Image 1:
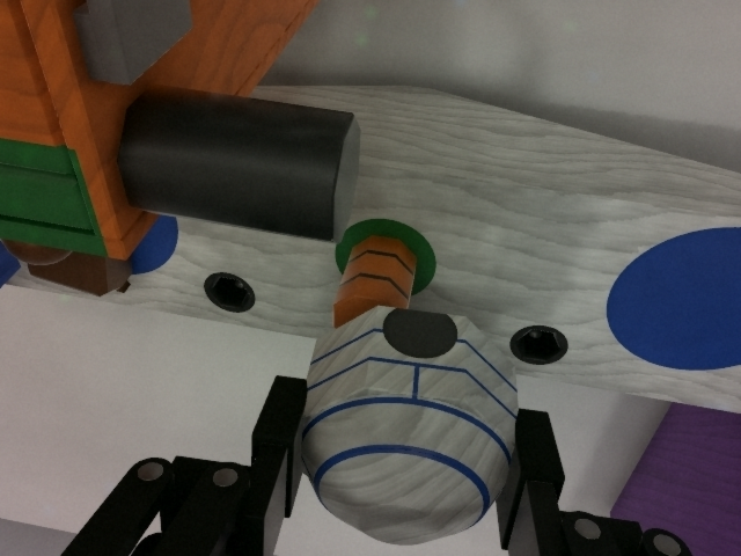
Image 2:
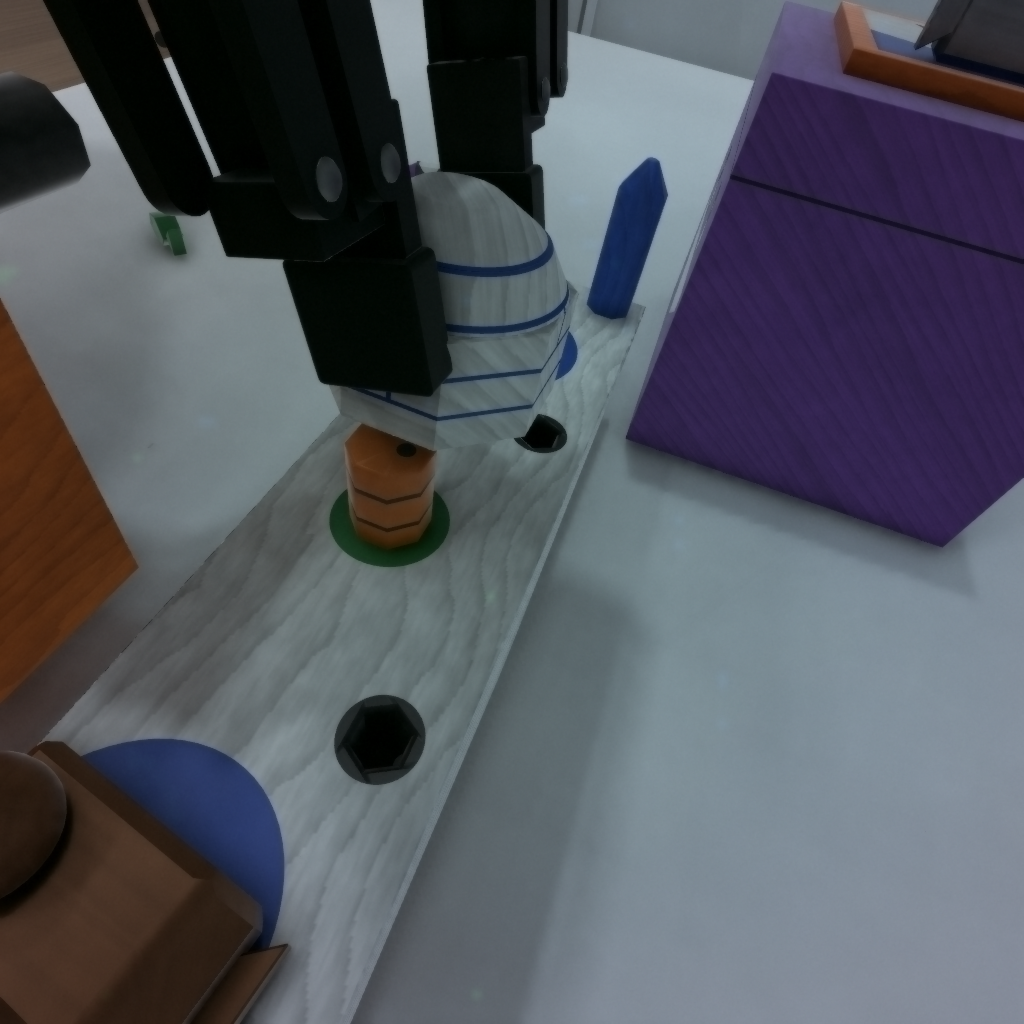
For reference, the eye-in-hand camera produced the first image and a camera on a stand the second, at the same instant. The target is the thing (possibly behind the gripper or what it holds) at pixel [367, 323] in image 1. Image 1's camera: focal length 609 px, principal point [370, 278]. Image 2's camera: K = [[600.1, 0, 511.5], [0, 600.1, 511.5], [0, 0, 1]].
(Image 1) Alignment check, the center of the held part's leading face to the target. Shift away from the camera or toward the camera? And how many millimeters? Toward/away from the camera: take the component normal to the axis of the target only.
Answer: 2.8 mm toward
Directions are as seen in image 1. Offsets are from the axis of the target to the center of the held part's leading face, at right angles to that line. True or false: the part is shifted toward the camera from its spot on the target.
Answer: False
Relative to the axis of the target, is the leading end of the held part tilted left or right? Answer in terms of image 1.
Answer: Left
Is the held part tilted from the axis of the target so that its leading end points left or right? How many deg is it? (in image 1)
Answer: 4 degrees left
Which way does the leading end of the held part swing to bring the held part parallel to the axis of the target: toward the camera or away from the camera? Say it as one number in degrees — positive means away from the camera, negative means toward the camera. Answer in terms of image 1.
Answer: 0
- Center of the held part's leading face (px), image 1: [410, 378]
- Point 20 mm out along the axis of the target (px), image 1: [347, 399]
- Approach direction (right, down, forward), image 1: [0.18, -0.64, 0.75]
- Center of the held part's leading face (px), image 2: [438, 375]
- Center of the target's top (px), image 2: [391, 443]
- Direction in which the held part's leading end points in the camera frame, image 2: [-0.18, 0.68, 0.71]
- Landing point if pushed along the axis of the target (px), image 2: [435, 415]
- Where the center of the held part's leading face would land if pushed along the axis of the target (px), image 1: [416, 344]
